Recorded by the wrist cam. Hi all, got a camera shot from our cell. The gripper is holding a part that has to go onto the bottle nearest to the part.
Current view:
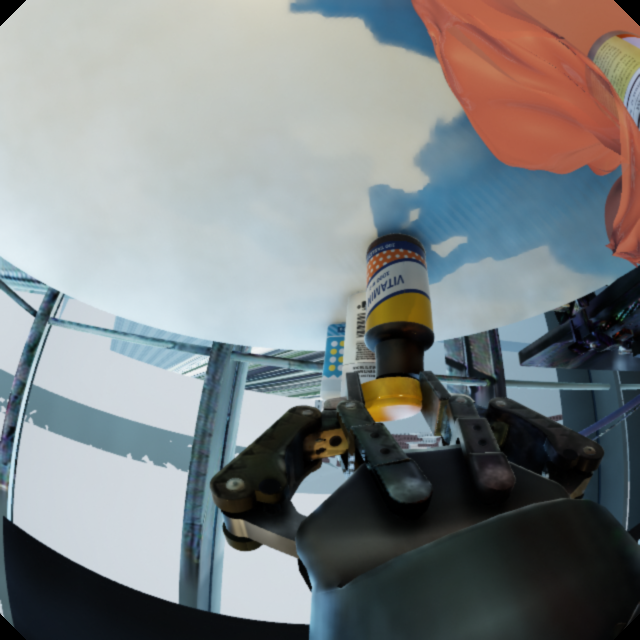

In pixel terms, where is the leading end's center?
[386, 389]
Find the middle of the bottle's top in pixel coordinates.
[399, 380]
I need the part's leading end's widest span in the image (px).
67
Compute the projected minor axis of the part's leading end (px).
22
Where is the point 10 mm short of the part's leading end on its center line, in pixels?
[388, 405]
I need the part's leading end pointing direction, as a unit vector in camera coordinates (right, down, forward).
[-0.01, -0.84, 0.54]
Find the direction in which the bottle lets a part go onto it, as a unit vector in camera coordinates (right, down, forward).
[0.10, -0.89, 0.44]
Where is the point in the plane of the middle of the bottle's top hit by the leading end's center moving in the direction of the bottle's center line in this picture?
[387, 374]
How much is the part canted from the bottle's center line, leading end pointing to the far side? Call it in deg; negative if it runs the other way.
5
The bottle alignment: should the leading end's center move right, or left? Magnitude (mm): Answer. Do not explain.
7.8 mm right
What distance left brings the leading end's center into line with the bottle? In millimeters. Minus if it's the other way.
-7.8
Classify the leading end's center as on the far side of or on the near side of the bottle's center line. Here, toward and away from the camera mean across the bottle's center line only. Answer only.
near side
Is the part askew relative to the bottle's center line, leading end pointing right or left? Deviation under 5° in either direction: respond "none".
left
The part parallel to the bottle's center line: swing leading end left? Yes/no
no
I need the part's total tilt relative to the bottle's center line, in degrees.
9
